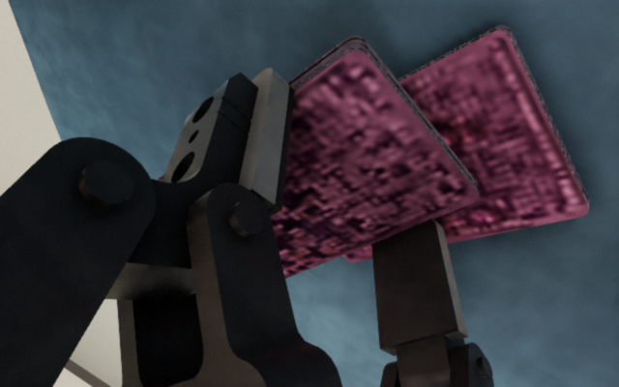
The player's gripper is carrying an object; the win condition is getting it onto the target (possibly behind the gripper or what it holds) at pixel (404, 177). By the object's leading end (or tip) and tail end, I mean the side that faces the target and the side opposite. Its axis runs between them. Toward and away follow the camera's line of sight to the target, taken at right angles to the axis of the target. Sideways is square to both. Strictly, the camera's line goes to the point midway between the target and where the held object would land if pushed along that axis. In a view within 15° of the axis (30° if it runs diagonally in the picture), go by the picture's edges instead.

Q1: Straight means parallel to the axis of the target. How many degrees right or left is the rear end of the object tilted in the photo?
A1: 26.9° right.

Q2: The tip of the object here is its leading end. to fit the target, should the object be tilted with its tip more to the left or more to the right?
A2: right

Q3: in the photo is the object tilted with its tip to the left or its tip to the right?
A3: left

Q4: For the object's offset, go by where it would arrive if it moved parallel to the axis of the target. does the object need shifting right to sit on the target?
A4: yes

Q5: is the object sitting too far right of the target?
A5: no
